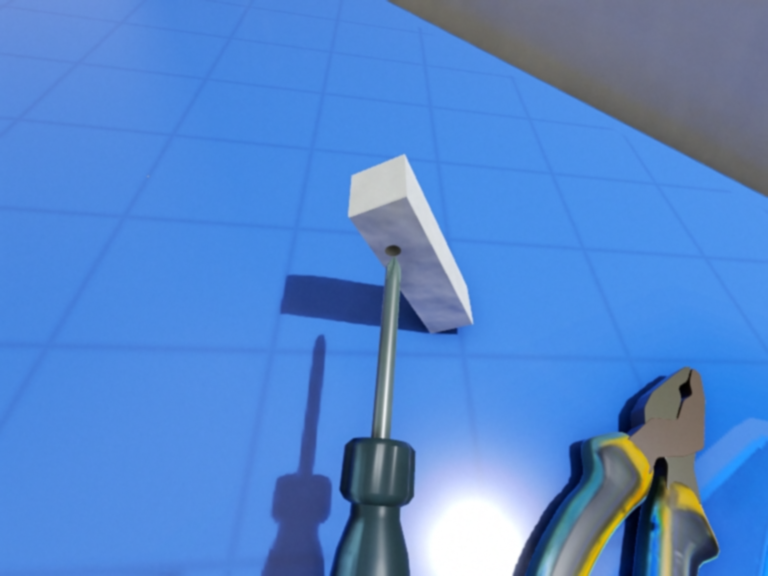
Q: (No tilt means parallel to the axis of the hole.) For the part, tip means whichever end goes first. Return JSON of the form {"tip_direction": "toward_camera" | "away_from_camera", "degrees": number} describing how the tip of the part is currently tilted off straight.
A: {"tip_direction": "toward_camera", "degrees": 9}
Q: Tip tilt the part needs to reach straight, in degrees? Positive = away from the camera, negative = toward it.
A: +9°
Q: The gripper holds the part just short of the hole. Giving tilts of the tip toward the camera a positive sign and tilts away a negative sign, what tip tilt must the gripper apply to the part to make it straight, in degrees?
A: -9°
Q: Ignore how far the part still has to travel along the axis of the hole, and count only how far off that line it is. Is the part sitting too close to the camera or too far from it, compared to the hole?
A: Too close
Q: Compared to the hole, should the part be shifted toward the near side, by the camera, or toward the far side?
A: Toward the far side, 6 mm.
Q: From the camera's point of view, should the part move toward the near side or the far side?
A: Toward the far side.
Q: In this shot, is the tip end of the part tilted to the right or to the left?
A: It's tilted to the right.
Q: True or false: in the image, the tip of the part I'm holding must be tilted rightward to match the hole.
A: False
